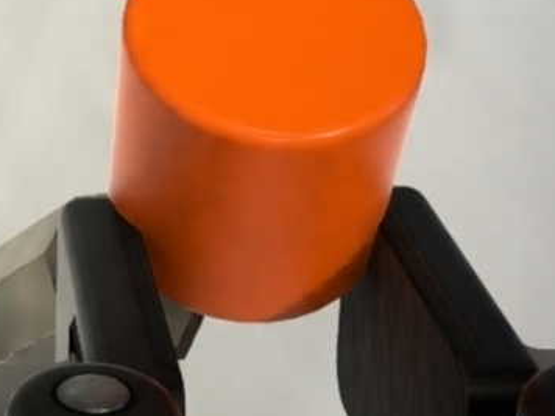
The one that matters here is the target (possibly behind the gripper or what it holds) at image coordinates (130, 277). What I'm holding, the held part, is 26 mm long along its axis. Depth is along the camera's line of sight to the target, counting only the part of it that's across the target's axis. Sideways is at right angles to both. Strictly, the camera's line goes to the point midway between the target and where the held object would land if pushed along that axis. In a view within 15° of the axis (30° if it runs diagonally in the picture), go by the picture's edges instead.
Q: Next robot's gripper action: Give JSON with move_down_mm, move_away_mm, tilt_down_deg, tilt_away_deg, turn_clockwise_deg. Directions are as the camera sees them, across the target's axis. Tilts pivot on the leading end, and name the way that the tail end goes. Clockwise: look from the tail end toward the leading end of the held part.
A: {"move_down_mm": 0.0, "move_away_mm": 0.1, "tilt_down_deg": 27, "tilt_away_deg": 14, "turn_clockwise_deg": 0}
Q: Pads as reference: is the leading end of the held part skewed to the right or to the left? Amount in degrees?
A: right, 1 degree
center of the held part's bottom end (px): (241, 214)
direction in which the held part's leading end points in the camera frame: [0.03, 0.67, 0.74]
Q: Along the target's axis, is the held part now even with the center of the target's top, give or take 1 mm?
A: no
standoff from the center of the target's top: 20.1 mm
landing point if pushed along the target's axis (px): (130, 278)
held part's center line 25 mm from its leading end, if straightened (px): (414, 115)
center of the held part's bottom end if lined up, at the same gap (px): (241, 213)
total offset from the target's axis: 0.1 mm
